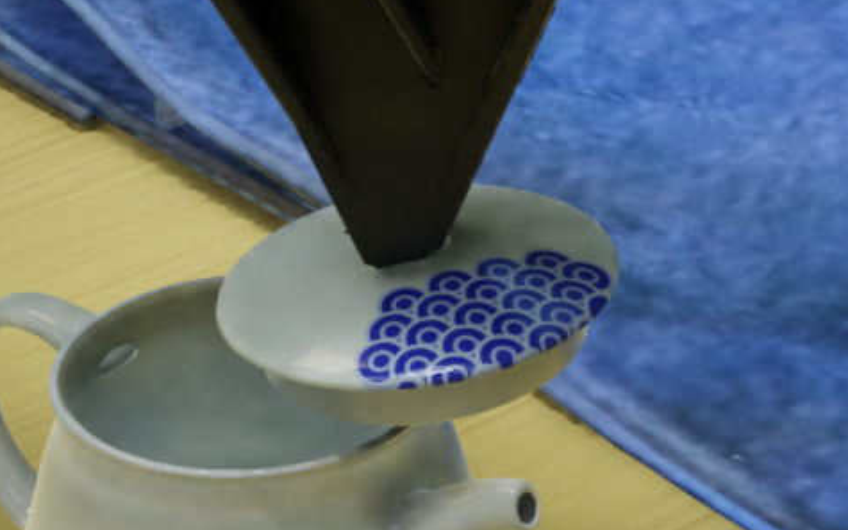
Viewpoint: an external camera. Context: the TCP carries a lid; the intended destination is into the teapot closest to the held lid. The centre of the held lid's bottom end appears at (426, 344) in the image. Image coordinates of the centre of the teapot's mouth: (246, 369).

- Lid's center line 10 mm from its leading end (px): (418, 289)
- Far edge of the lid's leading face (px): (420, 267)
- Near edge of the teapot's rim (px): (246, 468)
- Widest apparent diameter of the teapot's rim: 370 px
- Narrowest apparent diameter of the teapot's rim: 188 px
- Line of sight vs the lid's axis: 61°
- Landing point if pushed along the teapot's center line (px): (426, 364)
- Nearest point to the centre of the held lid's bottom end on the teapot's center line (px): (244, 349)
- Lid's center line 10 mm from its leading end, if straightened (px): (424, 289)
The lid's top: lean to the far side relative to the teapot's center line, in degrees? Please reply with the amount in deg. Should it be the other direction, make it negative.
1
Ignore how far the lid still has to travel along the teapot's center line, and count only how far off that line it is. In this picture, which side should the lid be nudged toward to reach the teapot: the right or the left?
It should be nudged toward the left.
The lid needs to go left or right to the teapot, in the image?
Left
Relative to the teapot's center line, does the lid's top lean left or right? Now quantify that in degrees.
6° left
